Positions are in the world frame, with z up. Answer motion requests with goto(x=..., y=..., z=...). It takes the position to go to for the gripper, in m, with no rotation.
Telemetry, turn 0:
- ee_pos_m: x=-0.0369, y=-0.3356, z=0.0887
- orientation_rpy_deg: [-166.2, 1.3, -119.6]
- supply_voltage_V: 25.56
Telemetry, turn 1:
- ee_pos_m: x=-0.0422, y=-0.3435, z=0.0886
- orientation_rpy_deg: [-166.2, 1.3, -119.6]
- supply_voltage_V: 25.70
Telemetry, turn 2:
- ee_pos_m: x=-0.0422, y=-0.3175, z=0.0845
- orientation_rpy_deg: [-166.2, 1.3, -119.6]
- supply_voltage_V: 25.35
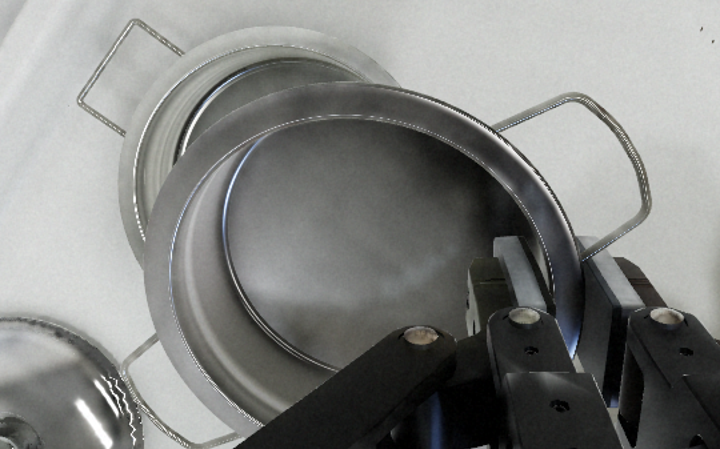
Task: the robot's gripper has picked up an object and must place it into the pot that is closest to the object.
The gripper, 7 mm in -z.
goto(x=-0.0422, y=-0.3175, z=0.0775)
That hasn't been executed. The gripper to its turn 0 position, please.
goto(x=-0.0369, y=-0.3356, z=0.0887)
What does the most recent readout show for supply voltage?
25.35 V
